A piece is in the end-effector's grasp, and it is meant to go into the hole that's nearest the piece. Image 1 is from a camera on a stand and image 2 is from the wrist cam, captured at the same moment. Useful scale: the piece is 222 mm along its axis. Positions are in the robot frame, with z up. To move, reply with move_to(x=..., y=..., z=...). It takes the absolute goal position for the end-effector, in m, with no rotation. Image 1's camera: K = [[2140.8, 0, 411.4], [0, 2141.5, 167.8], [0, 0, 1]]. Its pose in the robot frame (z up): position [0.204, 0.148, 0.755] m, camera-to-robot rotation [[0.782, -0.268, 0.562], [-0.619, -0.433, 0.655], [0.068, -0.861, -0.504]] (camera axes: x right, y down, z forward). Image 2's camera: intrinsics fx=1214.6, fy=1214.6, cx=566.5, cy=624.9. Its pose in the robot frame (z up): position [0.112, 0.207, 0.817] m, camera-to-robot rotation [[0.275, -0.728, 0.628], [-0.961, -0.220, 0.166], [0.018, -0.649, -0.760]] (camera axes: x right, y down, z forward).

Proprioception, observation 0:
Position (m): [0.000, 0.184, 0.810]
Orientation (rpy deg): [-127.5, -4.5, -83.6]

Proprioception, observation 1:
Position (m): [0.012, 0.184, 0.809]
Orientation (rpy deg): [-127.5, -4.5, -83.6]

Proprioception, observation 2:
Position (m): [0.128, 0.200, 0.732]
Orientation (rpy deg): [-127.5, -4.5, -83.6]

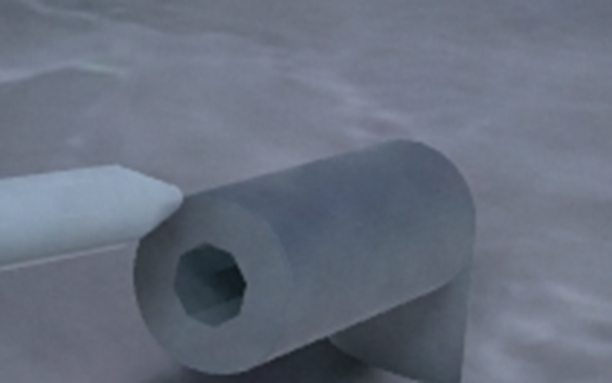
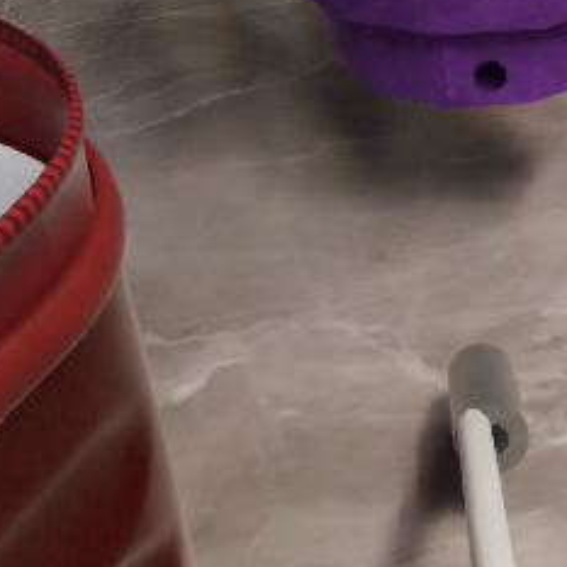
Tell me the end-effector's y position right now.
0.200
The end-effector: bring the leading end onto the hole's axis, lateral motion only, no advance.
move_to(x=0.128, y=0.196, z=0.726)
